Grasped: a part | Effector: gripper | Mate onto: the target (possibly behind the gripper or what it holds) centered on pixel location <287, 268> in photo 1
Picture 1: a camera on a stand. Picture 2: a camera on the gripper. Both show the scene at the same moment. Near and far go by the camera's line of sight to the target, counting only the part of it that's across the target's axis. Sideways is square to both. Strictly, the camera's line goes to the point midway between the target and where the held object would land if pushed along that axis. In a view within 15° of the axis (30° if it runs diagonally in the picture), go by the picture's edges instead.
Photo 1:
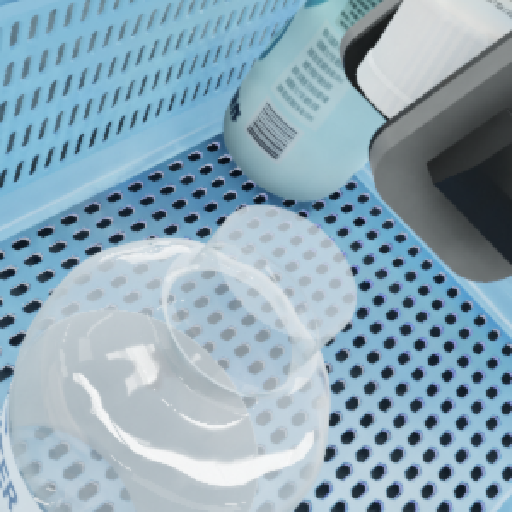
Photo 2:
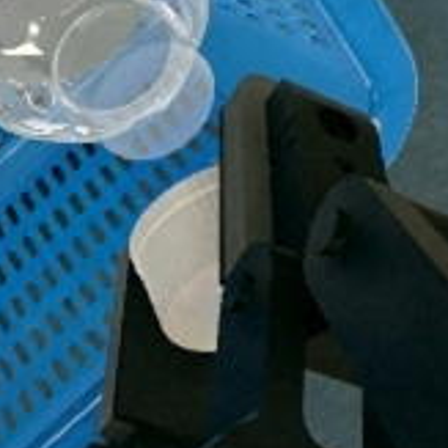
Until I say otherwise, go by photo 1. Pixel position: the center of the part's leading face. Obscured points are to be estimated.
(461, 124)

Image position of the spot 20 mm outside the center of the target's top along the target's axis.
(353, 197)

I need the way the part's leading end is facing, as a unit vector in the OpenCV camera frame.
[-0.34, 0.82, 0.46]

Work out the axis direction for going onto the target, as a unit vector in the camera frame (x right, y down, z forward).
[-0.30, 0.62, 0.73]

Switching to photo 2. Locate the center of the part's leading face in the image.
(223, 220)

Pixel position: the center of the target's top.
(155, 102)

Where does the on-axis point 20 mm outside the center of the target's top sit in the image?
(201, 155)

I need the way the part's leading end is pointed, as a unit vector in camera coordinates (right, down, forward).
[-0.35, -0.73, 0.58]

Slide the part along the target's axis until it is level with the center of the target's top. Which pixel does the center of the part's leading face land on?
(130, 107)

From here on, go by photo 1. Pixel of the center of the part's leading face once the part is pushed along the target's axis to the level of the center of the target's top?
(314, 273)

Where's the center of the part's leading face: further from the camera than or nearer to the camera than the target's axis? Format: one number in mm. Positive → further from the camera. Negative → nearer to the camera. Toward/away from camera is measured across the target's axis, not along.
3.5

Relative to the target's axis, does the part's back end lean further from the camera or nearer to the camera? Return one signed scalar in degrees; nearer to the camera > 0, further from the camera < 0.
-16

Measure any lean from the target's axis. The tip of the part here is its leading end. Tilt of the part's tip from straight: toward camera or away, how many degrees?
Toward, 16°
